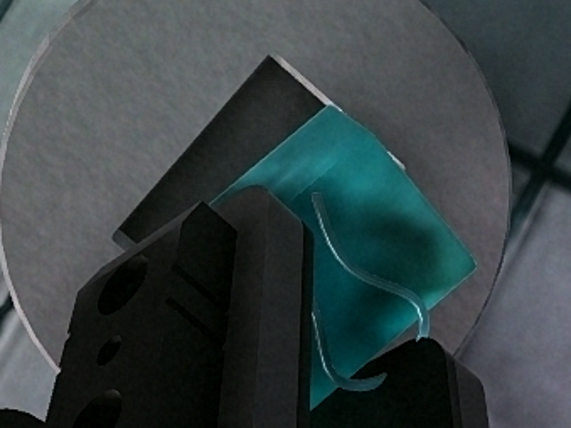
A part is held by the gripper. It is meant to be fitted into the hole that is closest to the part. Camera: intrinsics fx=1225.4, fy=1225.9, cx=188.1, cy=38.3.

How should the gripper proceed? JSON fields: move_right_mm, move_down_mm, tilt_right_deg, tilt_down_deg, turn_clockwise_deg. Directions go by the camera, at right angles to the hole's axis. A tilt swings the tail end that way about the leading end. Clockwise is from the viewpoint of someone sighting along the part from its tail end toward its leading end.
{"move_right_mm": -1.3, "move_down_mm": -1.8, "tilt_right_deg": -7, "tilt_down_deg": -7, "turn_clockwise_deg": -10}
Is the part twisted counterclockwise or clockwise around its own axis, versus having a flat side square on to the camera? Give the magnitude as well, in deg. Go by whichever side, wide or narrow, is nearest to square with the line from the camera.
3° clockwise
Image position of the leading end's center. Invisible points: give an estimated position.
(283, 232)
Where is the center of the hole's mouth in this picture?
(260, 202)
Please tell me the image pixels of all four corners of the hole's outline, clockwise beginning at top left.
(272, 49), (407, 168), (247, 354), (109, 238)
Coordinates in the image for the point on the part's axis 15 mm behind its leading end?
(324, 278)
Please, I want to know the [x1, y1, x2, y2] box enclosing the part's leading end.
[145, 99, 414, 361]
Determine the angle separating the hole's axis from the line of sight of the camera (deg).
15
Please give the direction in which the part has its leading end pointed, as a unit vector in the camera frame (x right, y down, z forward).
[-0.23, -0.19, 0.95]
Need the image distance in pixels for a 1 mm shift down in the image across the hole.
7.7
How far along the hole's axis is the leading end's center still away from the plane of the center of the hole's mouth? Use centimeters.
Unclear from nearly end-on: about 0.20 to 1.90 cm. A side view would help.
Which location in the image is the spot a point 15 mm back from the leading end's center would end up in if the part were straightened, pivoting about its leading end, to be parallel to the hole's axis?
(309, 261)
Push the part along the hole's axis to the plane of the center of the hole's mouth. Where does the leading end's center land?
(269, 216)
